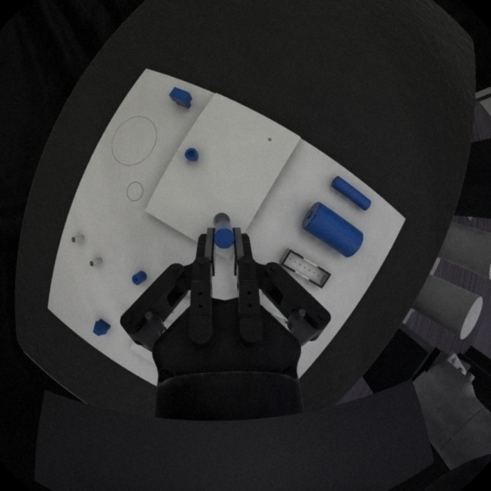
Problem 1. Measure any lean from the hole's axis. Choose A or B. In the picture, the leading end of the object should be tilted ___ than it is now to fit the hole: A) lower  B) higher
A
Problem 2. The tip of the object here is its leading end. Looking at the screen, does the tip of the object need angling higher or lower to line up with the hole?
Lower
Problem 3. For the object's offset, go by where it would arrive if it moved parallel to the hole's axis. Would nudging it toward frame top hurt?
No
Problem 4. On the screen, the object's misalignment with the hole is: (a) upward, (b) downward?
(b) downward
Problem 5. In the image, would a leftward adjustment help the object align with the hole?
Yes
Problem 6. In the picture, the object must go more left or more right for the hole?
More left
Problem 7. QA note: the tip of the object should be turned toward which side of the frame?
Right
